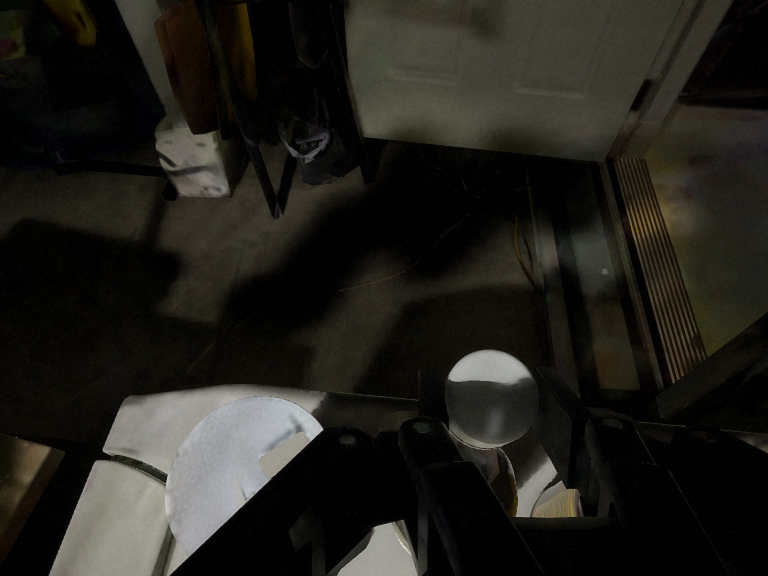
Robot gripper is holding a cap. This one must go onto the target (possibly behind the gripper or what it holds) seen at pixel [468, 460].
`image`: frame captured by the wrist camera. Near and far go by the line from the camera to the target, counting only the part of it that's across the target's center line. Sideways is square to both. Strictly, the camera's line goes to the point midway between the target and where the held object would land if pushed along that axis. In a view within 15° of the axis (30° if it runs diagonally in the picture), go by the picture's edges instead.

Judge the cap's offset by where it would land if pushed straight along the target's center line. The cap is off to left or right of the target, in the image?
Left
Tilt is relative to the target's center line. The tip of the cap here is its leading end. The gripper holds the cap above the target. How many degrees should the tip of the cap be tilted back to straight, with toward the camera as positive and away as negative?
+10°
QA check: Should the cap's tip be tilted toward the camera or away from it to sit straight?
The tip should be tilted 10° toward the camera.
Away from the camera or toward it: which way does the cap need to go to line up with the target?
toward
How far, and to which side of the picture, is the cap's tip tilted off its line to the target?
6° to the left
